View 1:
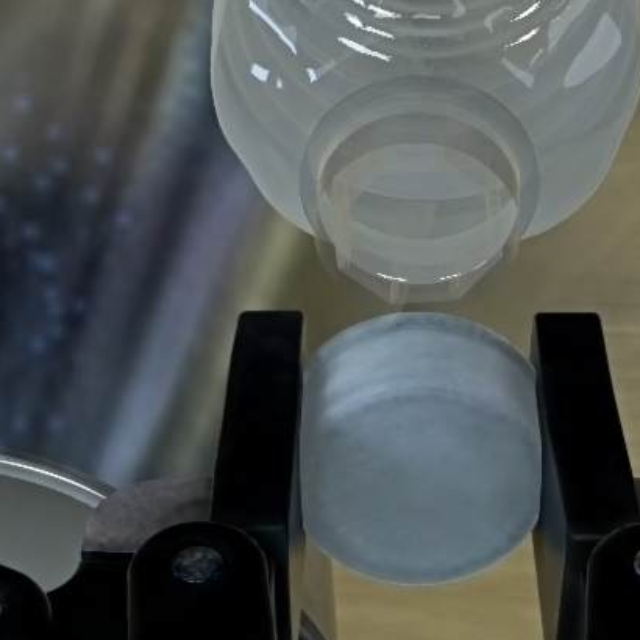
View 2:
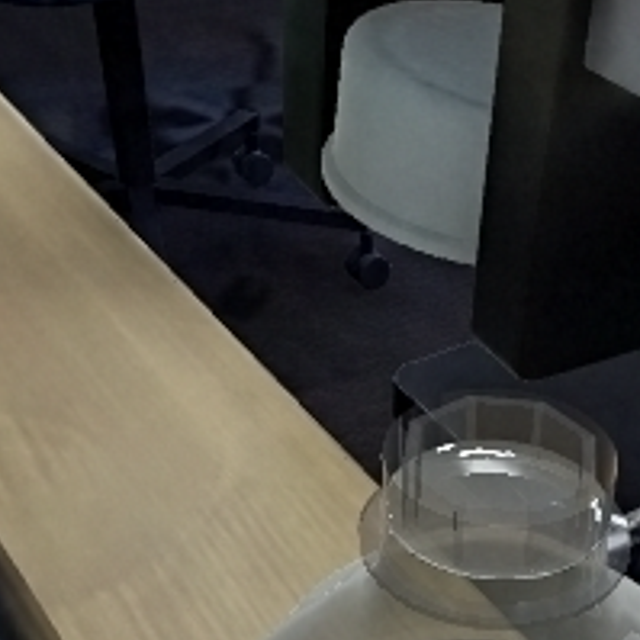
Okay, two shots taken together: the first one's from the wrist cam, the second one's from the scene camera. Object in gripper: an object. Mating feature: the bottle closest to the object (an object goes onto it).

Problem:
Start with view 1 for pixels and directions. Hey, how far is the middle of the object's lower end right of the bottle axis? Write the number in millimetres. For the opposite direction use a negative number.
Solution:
1.0
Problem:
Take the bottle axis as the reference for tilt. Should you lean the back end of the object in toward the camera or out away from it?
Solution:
away
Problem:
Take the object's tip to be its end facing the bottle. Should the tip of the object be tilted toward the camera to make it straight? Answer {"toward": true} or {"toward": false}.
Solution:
{"toward": true}
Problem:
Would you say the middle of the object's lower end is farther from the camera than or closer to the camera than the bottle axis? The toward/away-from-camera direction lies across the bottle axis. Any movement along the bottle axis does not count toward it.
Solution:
farther
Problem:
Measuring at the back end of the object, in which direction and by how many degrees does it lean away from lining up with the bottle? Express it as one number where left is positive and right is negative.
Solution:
-3°
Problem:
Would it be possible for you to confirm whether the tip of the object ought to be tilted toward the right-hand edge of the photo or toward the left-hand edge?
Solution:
It ought to be tilted toward the right-hand edge.
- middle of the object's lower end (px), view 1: [415, 423]
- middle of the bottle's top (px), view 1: [416, 234]
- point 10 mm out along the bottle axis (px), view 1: [413, 281]
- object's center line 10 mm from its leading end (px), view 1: [418, 479]
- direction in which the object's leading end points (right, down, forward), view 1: [0.04, -0.55, 0.84]
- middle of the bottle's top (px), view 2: [501, 450]
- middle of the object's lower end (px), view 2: [485, 190]
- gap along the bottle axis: 30.9 mm
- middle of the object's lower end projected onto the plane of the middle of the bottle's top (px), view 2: [472, 467]
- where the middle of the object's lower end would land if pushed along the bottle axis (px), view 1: [422, 264]
